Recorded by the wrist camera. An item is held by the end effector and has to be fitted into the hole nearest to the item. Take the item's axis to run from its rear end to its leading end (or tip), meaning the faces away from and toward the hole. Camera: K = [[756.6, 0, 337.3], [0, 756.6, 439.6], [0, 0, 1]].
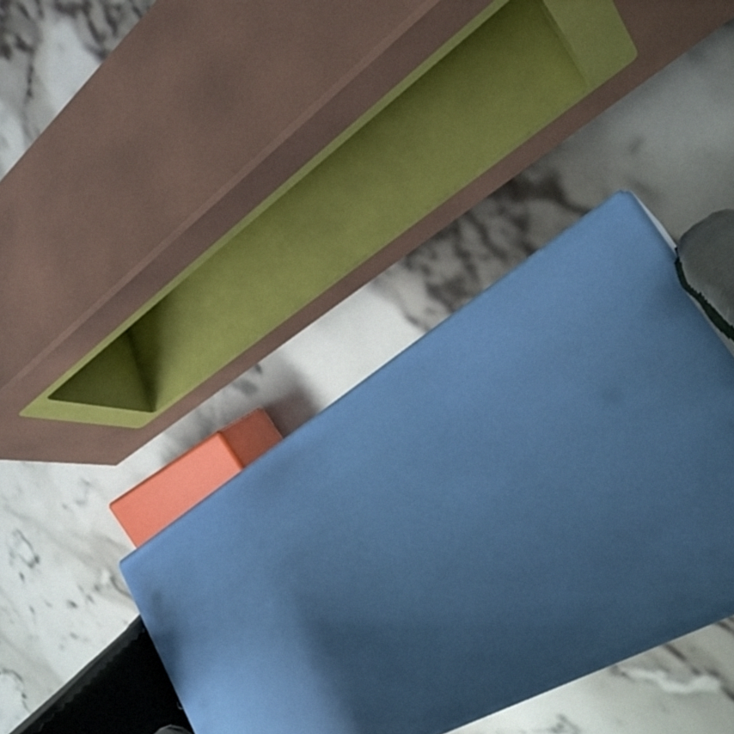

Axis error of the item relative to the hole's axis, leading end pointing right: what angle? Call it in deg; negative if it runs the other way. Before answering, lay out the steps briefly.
Leading end at (354, 410)
20 mm back along its center line: (460, 601)
If it were straight, that would be at (436, 612)
The difference has a component of 27.9 px right
At about 11.38 px/mm, that's 27.9 / 11.38 = 2.5 mm
Its rear end leans asin(2.5 / 20) = 7° that way, so its leading end points left
Answer: -7
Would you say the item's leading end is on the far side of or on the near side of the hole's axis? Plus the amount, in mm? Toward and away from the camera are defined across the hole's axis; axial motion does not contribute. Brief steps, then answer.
Leading end at (354, 410), hole at (289, 257)
Gap along the axis ≈ 16.8 mm
Pushed straight in, it lands at (296, 266)
Its miss has a component of 10.8 px to the far side
Scale that way ≈ 5.38 px/mm
Offset = 10.8 / 5.38 = 2.0 mm
Answer: 2.0 mm to the far side
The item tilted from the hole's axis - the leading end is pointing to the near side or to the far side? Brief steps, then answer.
If it were straight, the item would be seen about 70° from end-on
It's seen about 77° from end-on
Its rear end leans 77 - 70 = 7° to the far side, so its leading end points to the near side
Answer: near side
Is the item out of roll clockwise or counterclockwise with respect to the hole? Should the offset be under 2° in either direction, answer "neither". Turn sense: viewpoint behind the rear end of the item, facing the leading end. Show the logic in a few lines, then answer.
Across its leading end, its midline runs from (162, 549) to (643, 202)
Matched to the hole, that would run from (158, 550) to (644, 204)
So it's rolled about 1° counterclockwise
Answer: neither
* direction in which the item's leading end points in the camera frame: [-0.47, -0.86, 0.20]
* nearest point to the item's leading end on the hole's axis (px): (348, 405)
